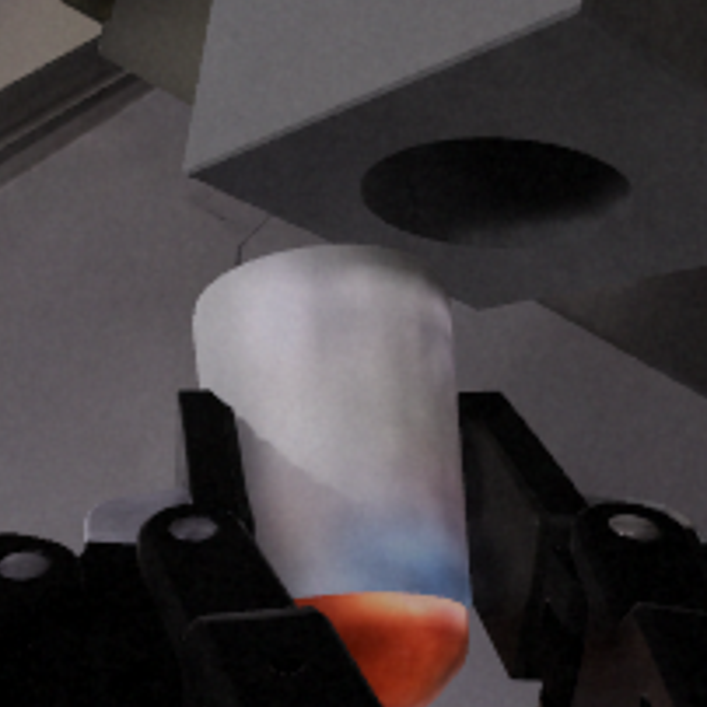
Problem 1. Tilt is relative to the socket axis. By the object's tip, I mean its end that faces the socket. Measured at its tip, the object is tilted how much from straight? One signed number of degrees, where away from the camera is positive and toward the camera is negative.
+7°

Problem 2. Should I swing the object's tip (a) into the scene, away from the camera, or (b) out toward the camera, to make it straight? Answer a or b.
b

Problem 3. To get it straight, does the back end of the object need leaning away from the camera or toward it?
Away from the camera

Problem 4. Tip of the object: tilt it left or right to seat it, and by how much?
Right by 13°

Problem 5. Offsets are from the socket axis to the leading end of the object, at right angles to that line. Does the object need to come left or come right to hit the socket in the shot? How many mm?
Right, 21.5 mm

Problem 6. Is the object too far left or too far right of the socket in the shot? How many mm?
Left, 21.5 mm
